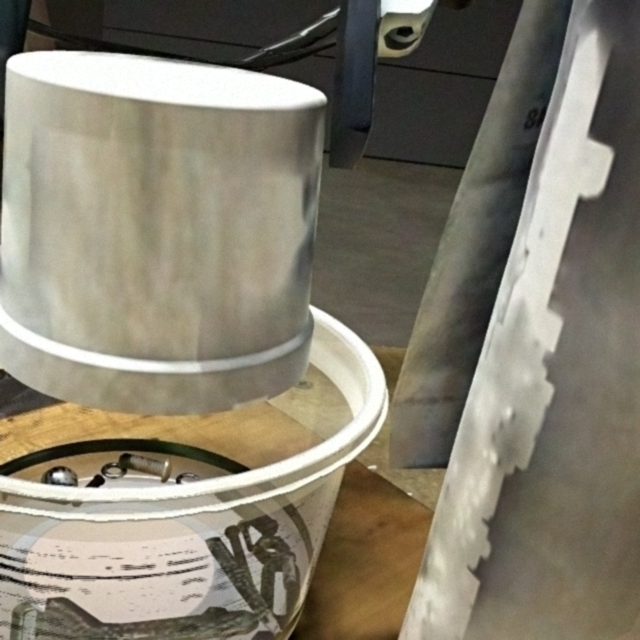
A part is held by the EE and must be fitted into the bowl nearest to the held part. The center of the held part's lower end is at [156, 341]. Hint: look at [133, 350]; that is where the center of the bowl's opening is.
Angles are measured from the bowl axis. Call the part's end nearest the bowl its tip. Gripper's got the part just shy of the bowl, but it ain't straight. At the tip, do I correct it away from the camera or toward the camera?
Away
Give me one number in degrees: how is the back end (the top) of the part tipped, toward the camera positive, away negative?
-2°
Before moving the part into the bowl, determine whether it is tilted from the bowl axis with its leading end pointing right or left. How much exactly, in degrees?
0 degrees
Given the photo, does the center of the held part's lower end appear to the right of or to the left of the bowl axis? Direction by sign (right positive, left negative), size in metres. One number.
0.0049
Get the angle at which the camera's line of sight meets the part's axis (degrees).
66 degrees
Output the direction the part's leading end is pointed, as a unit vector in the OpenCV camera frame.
[-0.13, 0.92, 0.36]
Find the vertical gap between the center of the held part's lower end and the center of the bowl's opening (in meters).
0.0025 m
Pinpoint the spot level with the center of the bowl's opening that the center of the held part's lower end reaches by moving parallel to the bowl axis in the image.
[155, 350]
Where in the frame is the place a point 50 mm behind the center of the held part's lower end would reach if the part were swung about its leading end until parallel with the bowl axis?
[170, 121]
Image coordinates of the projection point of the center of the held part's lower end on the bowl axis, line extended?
[134, 340]
